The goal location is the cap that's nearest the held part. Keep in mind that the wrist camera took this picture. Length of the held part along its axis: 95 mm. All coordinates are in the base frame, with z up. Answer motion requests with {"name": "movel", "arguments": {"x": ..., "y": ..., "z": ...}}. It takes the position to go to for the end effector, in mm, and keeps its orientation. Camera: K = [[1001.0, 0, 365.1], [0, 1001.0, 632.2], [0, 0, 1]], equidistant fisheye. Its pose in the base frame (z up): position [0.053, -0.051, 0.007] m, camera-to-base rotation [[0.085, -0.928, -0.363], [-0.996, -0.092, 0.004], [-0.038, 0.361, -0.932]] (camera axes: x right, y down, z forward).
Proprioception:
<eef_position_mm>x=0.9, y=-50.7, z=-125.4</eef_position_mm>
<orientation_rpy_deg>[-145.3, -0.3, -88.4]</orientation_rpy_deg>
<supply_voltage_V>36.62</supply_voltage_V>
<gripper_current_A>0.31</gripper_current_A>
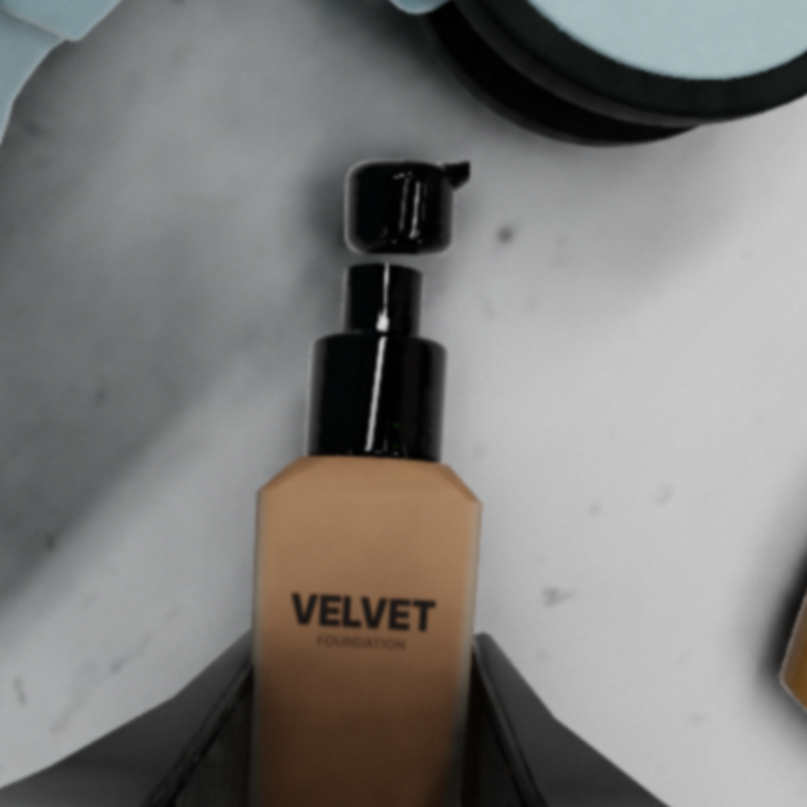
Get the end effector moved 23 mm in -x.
{"name": "movel", "arguments": {"x": -22.1, "y": -50.7, "z": -125.4}}
